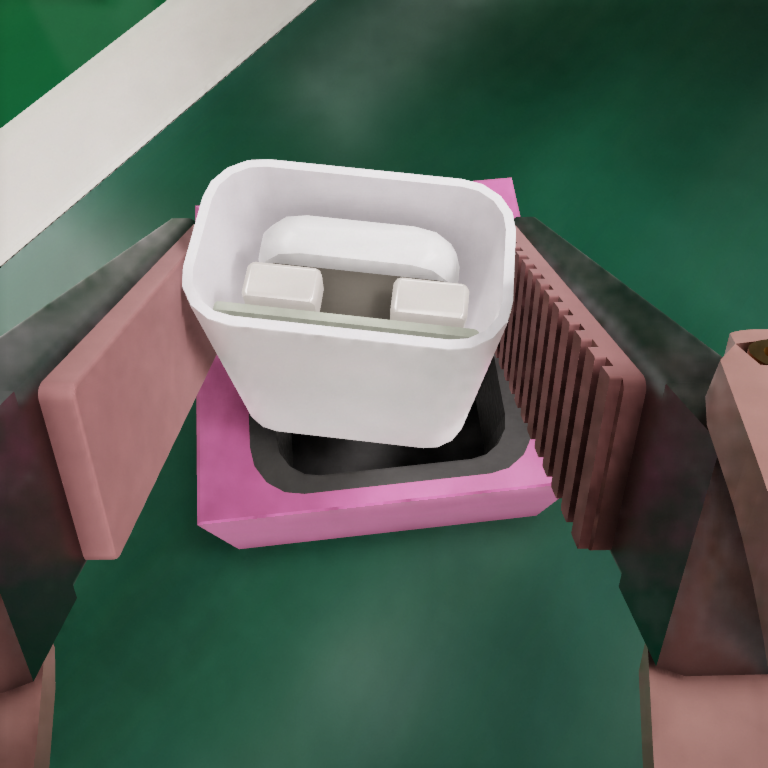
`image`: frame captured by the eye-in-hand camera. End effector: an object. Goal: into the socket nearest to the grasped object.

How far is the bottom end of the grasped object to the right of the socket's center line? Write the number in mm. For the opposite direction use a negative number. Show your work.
Lower end at (359, 380), socket at (387, 396)
Gap along the axis ≈ 1.5 mm
Pushed straight in, it lands at (359, 383)
Its miss has a component of 27.8 px to the left
Scale that way ≈ 4.95 px/mm
Offset = 27.8 / 4.95 = 5.6 mm
Final answer: -5.6

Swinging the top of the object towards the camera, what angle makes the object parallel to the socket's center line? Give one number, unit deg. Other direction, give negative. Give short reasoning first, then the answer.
Lower end at (359, 380)
30 mm back along its center line: (355, 305)
If it were straight, that would be at (352, 310)
The difference has a component of 4.9 px further from the camera
At about 5.66 px/mm, that's 4.9 / 5.66 = 0.9 mm
Its top leans asin(0.9 / 30) = 2° that way, so its lower end points nearer to the camera
Final answer: 2

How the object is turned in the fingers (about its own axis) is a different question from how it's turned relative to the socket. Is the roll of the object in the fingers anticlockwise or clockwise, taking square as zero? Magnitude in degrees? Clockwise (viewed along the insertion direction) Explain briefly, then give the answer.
Across its lower end, its midline runs from (254, 368) to (464, 392)
Square in the fingers, that would run from (252, 381) to (464, 379)
So it's rolled about 8° clockwise
Final answer: 8 deg clockwise

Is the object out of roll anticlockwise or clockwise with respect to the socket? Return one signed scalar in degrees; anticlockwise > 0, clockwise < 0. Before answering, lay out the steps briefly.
Across its lower end, its midline runs from (254, 368) to (464, 392)
Matched to the socket, that would run from (252, 390) to (463, 370)
So it's rolled about 13° clockwise
Final answer: -13

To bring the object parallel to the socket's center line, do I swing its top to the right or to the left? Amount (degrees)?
1 deg left

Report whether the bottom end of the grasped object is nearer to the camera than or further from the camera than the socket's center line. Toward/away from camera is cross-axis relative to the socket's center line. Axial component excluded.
further

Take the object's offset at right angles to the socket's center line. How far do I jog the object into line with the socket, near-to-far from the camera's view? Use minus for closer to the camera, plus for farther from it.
-3.2 mm
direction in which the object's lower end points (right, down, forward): [-0.02, 0.39, 0.92]
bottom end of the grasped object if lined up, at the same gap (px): (387, 394)
